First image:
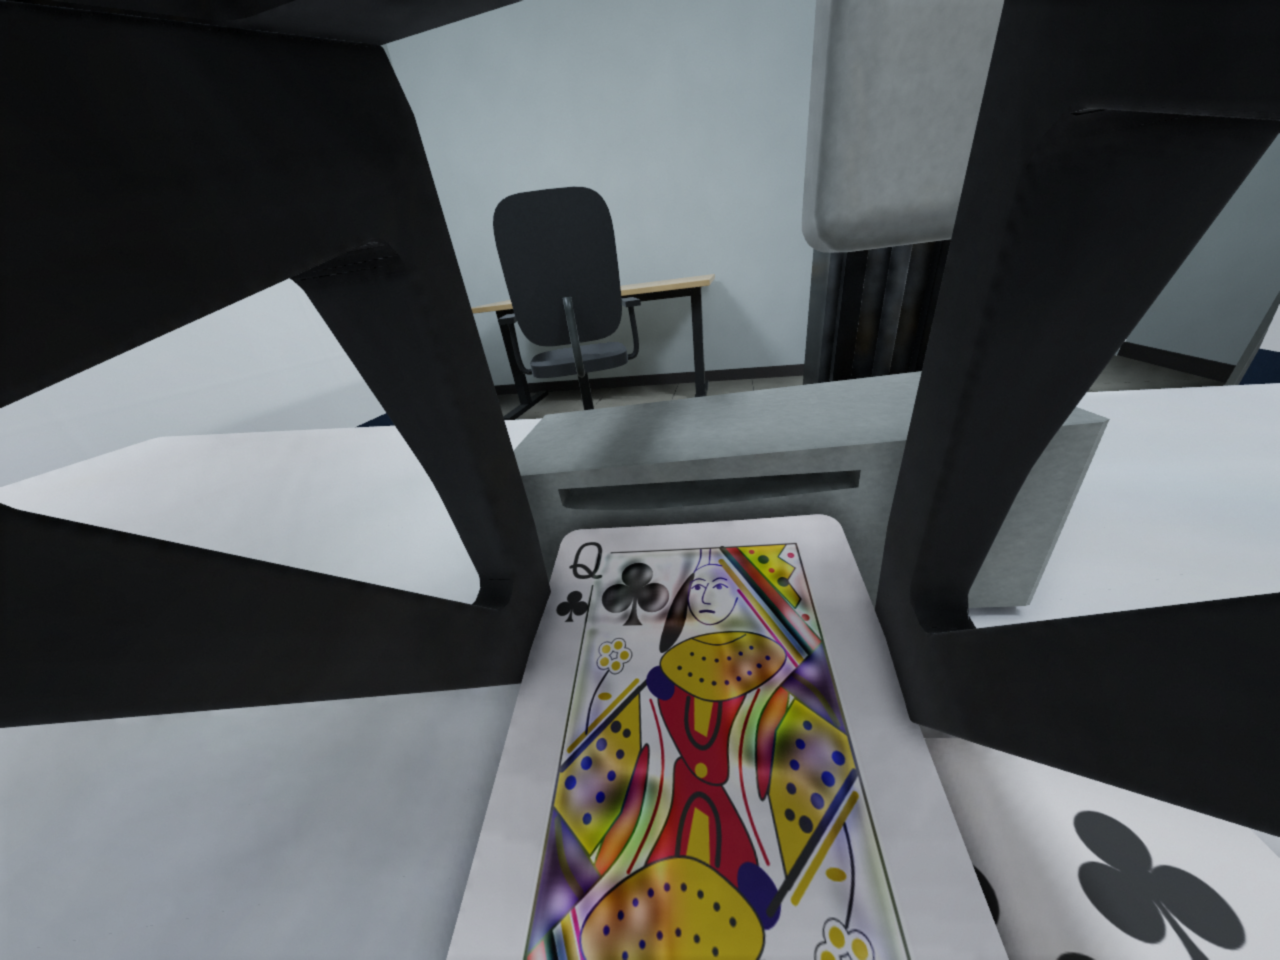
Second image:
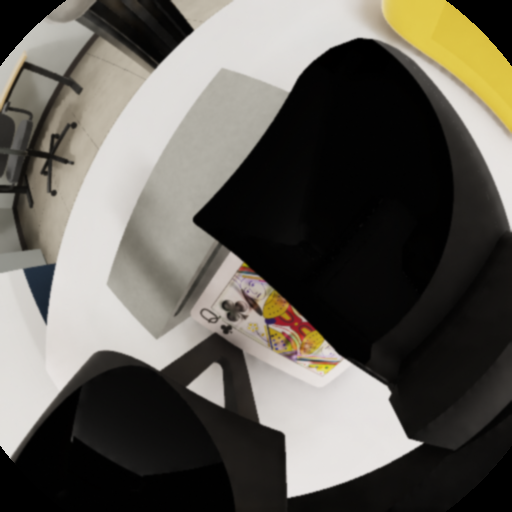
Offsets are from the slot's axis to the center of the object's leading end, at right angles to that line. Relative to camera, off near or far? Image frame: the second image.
Far
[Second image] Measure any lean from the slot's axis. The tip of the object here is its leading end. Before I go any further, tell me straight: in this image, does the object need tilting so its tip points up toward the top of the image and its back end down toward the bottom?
Yes
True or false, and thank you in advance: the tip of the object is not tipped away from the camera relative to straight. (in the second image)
True
